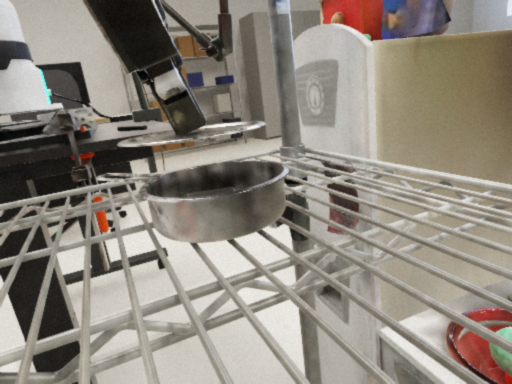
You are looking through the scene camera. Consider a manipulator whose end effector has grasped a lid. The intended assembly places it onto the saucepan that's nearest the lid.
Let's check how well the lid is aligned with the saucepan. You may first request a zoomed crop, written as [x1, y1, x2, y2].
[90, 30, 370, 310]
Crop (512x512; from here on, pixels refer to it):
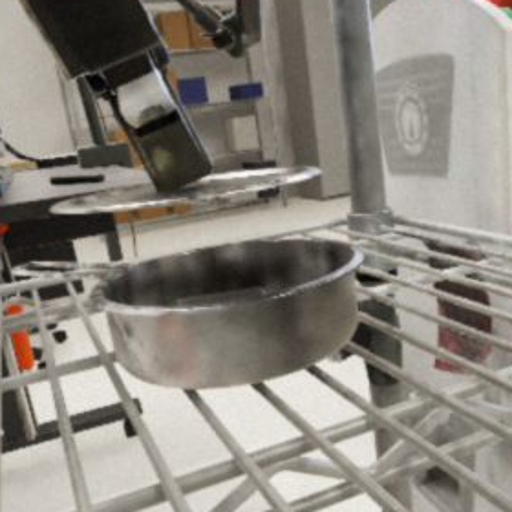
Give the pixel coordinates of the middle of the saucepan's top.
[228, 266]
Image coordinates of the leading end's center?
[190, 192]
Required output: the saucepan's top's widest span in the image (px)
278 px
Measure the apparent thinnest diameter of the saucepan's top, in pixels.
61 px
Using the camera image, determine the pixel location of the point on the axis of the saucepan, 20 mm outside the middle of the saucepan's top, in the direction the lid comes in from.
[220, 212]
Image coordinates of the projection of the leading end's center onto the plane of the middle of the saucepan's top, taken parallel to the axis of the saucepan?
[202, 262]
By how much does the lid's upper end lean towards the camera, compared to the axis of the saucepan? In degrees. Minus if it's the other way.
-1
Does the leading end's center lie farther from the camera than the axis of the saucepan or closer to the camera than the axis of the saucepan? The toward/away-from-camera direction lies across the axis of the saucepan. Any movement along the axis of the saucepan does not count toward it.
farther
